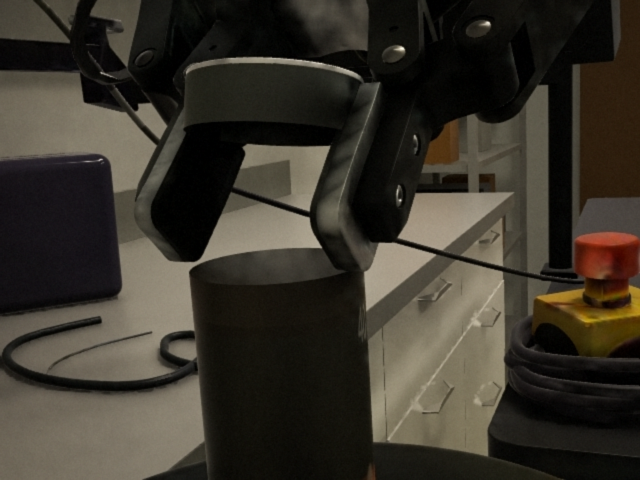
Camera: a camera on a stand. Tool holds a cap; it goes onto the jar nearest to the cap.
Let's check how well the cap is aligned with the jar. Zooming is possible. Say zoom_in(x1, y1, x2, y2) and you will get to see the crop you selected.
zoom_in(110, 30, 470, 390)
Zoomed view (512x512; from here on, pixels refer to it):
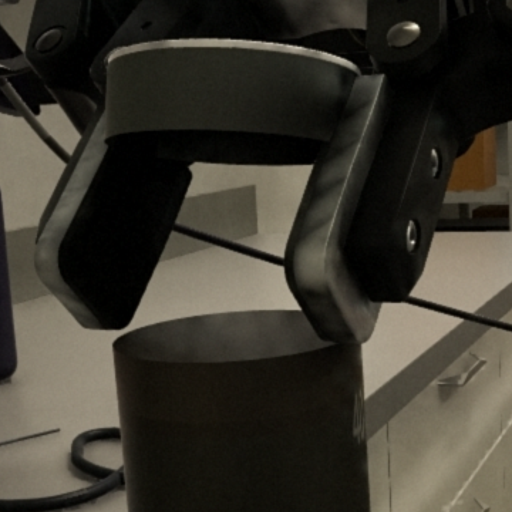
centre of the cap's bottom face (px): (232, 149)
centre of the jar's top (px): (237, 332)
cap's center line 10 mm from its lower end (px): (234, 87)
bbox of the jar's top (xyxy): [111, 309, 361, 360]
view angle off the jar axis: 79°
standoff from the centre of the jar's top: 29.4 mm
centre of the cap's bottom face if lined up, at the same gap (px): (225, 150)
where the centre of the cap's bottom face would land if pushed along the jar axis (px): (243, 329)
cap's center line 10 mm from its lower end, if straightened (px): (228, 86)

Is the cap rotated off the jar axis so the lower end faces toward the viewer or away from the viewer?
toward

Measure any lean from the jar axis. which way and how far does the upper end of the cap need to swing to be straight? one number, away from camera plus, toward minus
-9°

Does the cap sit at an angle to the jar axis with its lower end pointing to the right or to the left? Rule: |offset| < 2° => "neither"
left

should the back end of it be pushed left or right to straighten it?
left

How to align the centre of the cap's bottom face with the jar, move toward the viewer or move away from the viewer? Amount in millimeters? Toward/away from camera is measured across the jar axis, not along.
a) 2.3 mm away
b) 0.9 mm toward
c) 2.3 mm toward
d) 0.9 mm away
c

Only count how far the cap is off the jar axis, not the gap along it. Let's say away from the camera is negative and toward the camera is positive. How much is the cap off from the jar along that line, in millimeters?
-2.3 mm
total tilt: 11°
